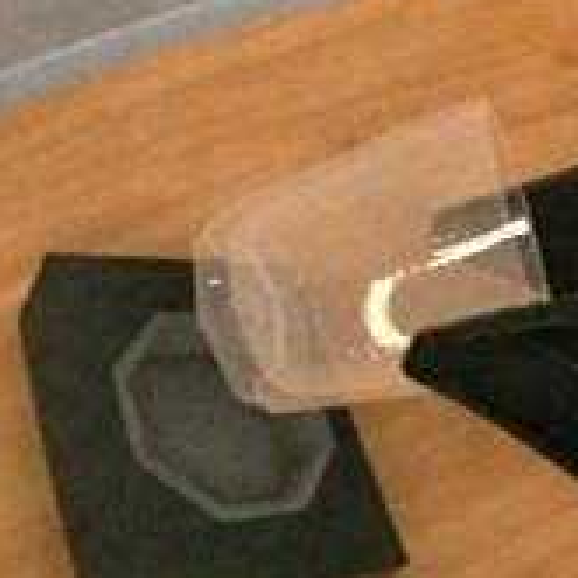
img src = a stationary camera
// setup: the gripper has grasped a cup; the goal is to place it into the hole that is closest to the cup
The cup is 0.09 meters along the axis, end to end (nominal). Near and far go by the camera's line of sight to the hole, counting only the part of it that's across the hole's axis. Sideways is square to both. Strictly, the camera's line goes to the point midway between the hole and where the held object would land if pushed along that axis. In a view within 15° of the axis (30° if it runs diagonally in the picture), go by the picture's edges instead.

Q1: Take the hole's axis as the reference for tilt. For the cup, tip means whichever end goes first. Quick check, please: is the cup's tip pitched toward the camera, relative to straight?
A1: Yes

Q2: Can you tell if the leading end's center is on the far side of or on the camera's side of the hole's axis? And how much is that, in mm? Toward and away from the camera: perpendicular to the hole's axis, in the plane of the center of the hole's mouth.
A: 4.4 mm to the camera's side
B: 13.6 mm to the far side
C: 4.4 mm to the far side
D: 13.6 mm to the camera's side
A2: B

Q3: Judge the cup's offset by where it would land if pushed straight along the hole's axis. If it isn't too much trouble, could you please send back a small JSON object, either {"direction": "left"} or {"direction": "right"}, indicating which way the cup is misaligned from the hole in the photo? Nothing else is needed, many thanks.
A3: {"direction": "left"}

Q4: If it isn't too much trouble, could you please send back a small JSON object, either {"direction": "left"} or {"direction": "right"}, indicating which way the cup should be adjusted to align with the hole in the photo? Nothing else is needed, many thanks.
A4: {"direction": "right"}

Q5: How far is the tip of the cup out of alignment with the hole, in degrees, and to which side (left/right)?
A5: 31 degrees, left

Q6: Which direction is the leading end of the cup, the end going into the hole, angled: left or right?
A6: left
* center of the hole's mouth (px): (229, 408)
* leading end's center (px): (245, 311)
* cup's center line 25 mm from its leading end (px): (317, 290)
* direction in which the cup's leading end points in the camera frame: [-0.93, 0.21, 0.29]
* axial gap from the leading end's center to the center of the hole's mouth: 25.0 mm
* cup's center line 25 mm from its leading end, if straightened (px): (283, 263)
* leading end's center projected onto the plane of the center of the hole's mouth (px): (211, 354)
